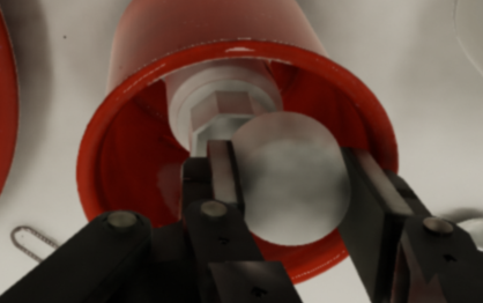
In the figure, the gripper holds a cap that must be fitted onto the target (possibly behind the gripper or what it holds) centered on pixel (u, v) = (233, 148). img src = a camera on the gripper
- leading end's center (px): [281, 165]
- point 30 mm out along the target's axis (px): [248, 223]
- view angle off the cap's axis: 30°
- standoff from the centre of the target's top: 14.4 mm
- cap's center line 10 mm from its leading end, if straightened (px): [289, 191]
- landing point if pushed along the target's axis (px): [271, 133]
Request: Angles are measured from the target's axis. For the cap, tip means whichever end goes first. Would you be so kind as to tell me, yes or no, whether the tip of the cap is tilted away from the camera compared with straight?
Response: Yes
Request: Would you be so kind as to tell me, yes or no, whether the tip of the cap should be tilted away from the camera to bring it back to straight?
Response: No
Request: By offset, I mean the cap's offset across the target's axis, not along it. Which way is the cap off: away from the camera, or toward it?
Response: toward
